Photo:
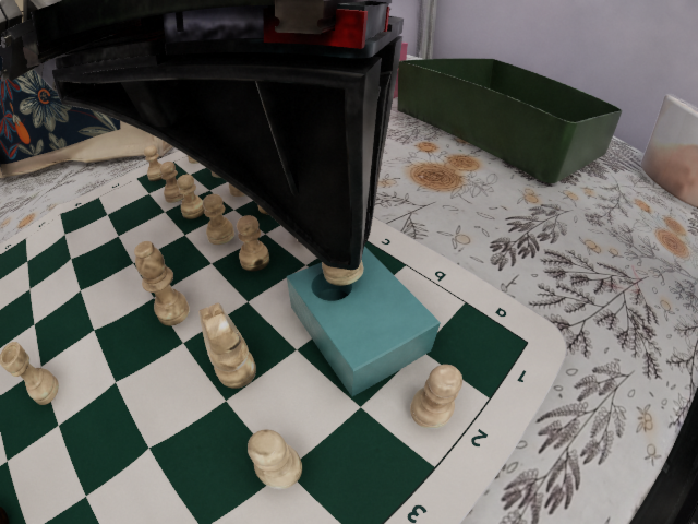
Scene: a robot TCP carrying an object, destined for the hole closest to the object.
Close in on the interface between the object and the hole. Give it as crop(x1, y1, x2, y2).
crop(290, 220, 400, 330)
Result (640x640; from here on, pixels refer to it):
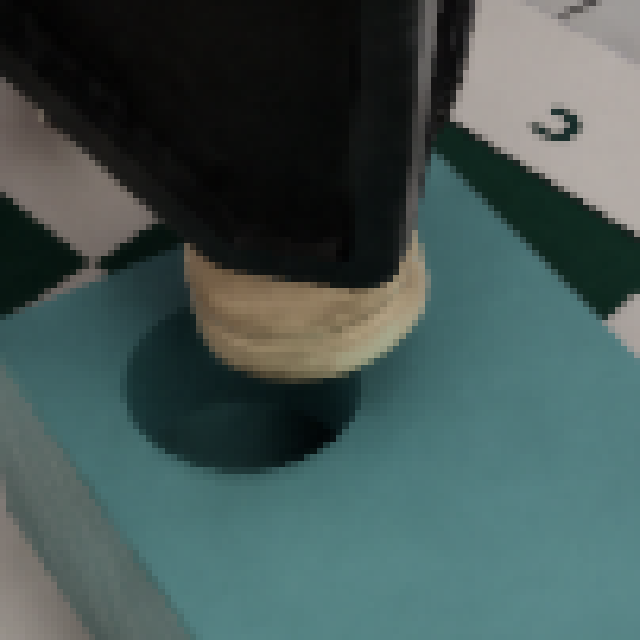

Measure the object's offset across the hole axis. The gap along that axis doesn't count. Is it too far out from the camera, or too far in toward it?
Too far out from the camera, 2.5 mm.
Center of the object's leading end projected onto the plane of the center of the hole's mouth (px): (312, 353)
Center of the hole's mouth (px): (242, 380)
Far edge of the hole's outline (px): (243, 295)
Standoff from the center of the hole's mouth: 5.3 mm

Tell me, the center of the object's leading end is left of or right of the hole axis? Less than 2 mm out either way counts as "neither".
Right

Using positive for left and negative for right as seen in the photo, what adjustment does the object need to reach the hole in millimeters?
+5.0 mm

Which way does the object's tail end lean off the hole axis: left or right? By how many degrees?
10° left
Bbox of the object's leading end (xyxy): [199, 223, 427, 384]
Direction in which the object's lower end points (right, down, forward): [0.16, 0.74, 0.65]
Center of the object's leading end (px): (312, 301)
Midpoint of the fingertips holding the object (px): (210, 168)
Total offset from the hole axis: 5.6 mm
